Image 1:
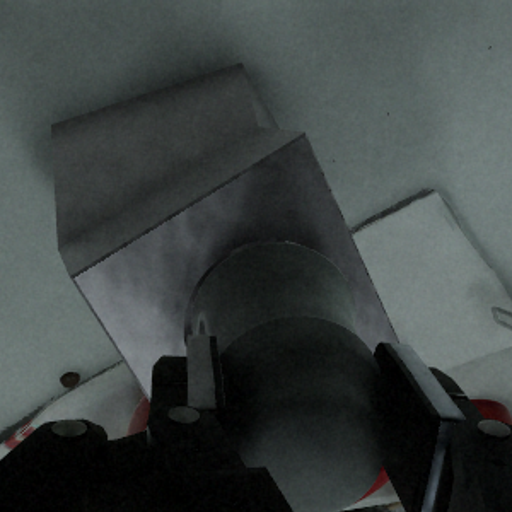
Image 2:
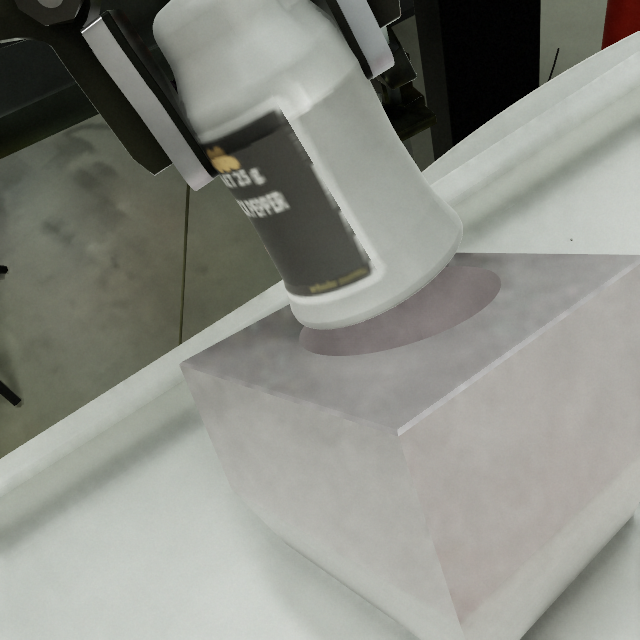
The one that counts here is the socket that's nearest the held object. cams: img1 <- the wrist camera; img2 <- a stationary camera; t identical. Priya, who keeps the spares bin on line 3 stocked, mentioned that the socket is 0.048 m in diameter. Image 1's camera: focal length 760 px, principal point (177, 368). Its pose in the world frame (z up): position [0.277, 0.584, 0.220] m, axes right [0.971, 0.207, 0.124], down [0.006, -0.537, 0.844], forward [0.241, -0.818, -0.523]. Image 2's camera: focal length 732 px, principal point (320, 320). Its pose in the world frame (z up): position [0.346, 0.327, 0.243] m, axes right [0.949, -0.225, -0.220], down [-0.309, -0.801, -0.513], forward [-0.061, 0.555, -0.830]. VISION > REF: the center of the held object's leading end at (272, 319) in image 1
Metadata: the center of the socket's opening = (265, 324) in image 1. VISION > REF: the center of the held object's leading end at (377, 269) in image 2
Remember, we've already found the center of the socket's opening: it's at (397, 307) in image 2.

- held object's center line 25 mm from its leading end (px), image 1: (283, 360)
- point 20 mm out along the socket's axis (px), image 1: (291, 345)
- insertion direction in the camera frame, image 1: [-0.23, -0.33, 0.92]
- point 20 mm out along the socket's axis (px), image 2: (372, 226)
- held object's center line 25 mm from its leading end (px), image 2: (323, 179)
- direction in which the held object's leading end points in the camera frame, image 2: [0.50, 0.76, 0.42]
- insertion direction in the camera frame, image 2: [0.31, 0.90, 0.31]
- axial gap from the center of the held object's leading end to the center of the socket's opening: 9.1 mm
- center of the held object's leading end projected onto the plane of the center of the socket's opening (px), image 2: (388, 304)
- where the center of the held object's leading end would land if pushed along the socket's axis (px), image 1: (261, 310)
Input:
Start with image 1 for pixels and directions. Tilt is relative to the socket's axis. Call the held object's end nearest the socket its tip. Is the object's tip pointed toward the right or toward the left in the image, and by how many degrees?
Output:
Toward the right, 13°
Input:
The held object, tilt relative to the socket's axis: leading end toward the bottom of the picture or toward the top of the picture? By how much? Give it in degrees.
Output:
up, 7°
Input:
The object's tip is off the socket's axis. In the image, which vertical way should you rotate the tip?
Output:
Down
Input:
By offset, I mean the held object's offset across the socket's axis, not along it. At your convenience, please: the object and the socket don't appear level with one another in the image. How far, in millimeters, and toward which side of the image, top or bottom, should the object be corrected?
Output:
Toward the bottom, 4.0 mm
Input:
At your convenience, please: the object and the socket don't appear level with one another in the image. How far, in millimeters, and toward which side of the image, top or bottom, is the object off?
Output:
Toward the top, 4.0 mm
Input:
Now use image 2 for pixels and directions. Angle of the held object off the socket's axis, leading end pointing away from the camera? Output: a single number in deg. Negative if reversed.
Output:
+9
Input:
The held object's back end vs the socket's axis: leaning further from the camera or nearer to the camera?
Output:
nearer
